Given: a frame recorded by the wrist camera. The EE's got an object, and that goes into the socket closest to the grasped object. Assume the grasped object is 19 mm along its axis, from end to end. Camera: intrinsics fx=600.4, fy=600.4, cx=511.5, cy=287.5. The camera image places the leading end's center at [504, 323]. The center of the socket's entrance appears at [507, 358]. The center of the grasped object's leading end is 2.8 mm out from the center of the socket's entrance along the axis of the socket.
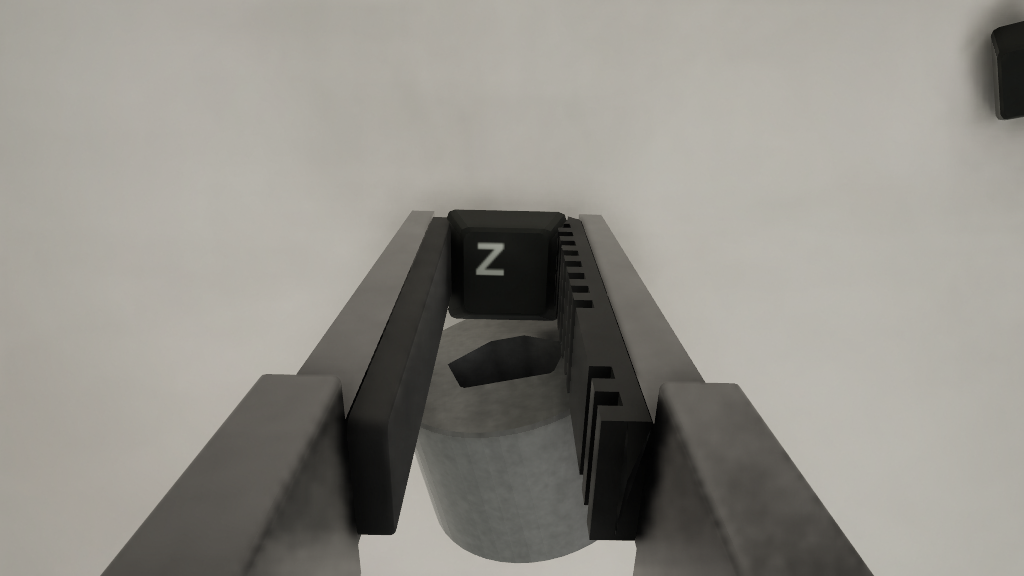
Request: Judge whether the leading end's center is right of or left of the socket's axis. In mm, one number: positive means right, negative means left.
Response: 0.9

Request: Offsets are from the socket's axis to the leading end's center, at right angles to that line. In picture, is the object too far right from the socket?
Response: Yes
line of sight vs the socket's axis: 59°
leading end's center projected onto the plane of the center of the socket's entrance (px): [507, 337]

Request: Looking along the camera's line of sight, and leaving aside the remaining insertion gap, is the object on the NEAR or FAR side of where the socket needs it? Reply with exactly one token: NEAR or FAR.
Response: FAR

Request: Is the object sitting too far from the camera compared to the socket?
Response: Yes
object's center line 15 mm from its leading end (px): [506, 235]

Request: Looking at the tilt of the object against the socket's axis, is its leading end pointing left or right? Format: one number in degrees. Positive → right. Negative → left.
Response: -13

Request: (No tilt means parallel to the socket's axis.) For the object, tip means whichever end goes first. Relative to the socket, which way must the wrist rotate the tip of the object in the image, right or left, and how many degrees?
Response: Right, 13 degrees
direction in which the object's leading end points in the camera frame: [-0.02, 0.92, 0.39]

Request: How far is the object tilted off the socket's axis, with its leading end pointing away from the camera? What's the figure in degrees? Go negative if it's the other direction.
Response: -1
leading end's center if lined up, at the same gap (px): [503, 342]
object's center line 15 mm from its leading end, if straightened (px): [484, 238]
